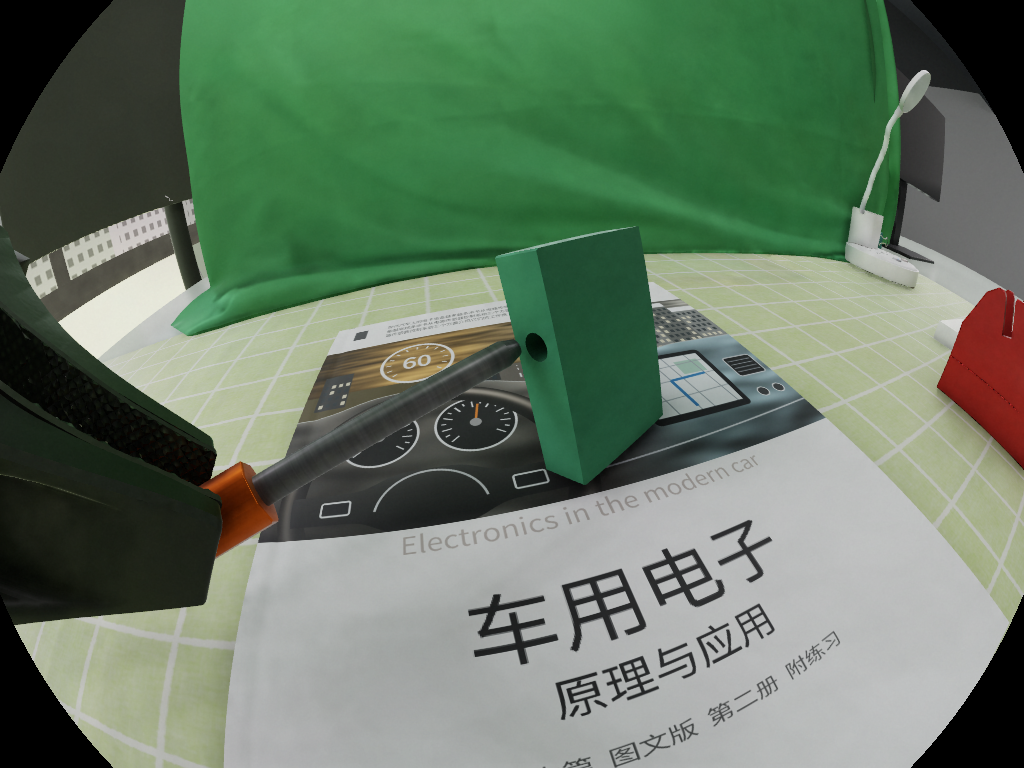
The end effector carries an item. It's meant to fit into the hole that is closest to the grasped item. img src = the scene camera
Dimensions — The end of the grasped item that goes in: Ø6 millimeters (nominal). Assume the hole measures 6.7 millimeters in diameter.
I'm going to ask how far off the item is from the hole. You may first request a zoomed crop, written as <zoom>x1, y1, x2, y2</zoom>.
<zoom>380, 270, 550, 440</zoom>
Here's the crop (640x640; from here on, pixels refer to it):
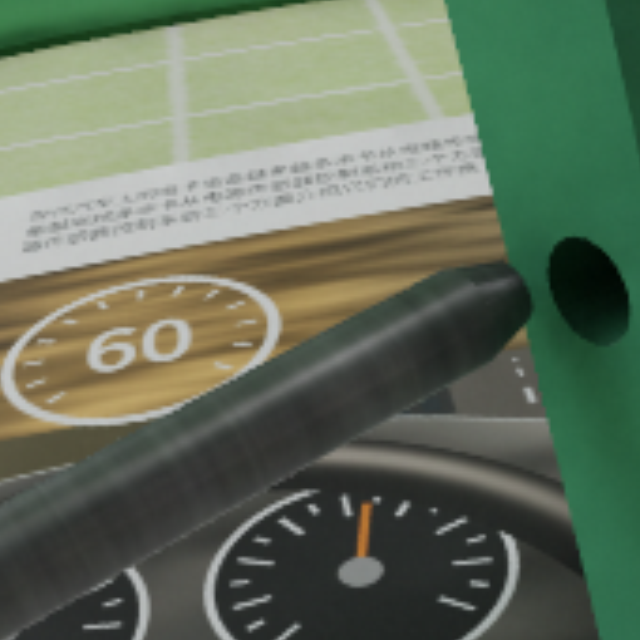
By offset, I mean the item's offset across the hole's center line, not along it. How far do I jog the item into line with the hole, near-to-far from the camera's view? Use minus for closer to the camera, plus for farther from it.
-3.4 mm
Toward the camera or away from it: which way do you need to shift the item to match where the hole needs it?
Toward
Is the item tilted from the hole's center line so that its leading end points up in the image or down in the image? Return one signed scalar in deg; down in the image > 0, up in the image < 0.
-2
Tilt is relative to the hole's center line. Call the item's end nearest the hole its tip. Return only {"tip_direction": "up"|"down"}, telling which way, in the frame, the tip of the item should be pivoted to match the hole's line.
{"tip_direction": "down"}
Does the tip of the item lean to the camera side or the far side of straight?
It leans to the camera side, by 4°.
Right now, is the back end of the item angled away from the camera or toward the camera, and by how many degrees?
Away from the camera, 4 degrees
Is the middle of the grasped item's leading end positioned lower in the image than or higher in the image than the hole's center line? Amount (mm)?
higher, 1.9 mm
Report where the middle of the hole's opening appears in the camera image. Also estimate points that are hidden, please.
(588, 291)
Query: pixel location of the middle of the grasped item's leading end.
(510, 292)
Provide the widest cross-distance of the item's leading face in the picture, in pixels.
82 px
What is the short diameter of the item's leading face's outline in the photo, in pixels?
43 px
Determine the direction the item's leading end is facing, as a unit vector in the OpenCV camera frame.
[0.76, -0.45, 0.47]
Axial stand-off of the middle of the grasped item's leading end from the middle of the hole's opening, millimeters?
2.5 mm
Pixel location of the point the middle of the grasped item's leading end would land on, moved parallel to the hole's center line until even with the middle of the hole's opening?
(541, 277)
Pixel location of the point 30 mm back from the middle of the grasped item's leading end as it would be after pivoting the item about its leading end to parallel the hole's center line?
(56, 512)
